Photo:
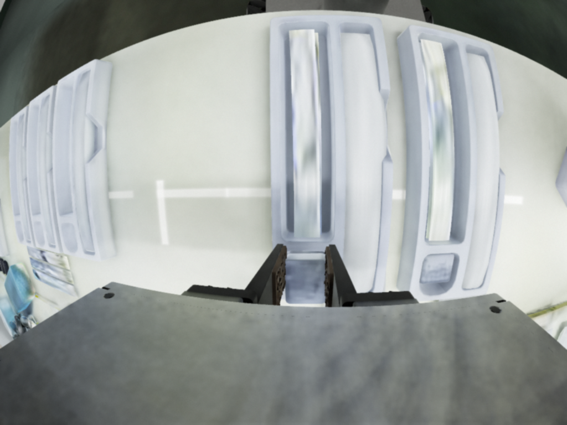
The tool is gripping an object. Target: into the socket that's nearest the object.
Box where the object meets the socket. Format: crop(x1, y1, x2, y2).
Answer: crop(240, 200, 370, 330)
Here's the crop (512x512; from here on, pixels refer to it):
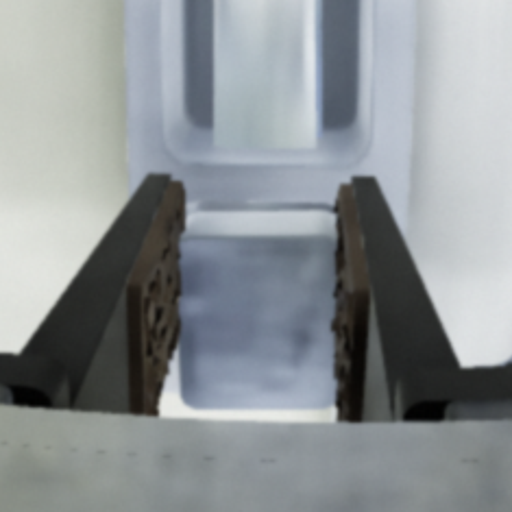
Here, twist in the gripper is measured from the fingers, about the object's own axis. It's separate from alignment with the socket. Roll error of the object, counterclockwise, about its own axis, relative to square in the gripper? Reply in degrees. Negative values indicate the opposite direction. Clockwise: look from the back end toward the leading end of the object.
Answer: 2
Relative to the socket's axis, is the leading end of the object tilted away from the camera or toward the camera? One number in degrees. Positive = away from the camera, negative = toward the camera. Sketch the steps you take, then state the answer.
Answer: Leading end at [262, 292]
10 mm back along its center line: [260, 312]
If it were straight, that would be at [259, 316]
The difference has a component of 3.8 px toward the camera
At about 5.17 px/mm, that's 3.8 / 5.17 = 0.7 mm
Its back end leans asin(0.7 / 10) = 4° that way, so its leading end points away from the camera
Answer: 4
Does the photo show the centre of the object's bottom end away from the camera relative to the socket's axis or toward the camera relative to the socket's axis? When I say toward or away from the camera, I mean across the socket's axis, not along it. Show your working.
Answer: Leading end at [262, 292], socket at [262, 286]
Gap along the axis ≈ 17.9 mm
Pushed straight in, it lands at [266, 255]
Its miss has a component of 31.5 px toward the camera
Scale that way ≈ 4.55 px/mm
Offset = 31.5 / 4.55 = 6.9 mm
Answer: Toward
